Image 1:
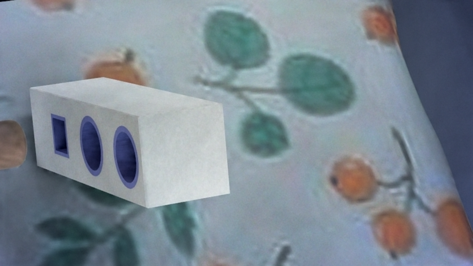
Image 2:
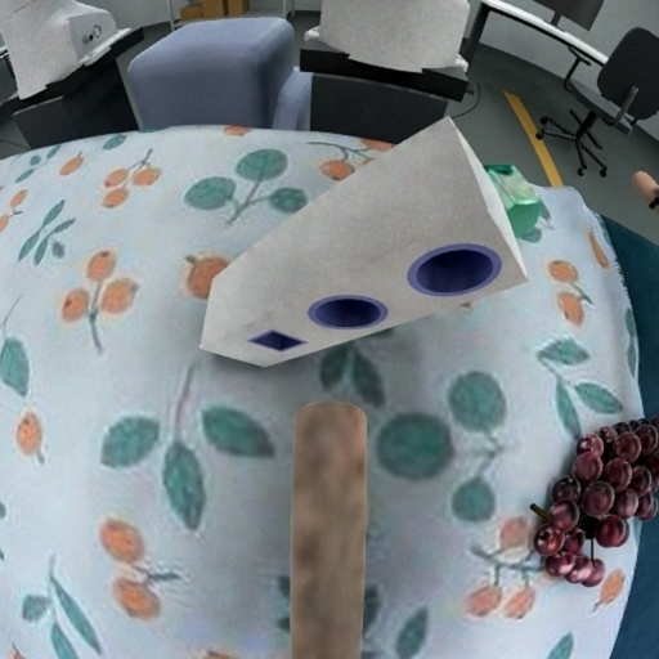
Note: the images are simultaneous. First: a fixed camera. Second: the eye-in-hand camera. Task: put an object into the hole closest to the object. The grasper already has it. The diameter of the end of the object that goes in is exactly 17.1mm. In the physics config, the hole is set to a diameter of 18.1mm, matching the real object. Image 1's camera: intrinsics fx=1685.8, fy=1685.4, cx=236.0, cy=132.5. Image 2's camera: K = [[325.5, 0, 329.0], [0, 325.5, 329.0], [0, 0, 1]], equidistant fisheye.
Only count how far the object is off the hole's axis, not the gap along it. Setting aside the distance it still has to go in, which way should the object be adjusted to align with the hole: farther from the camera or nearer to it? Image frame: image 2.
Farther
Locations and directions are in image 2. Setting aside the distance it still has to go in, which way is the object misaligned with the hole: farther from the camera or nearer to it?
Nearer
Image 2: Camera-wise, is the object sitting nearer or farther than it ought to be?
nearer
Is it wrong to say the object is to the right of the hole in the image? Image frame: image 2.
Yes
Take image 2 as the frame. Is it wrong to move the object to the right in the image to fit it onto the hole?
No
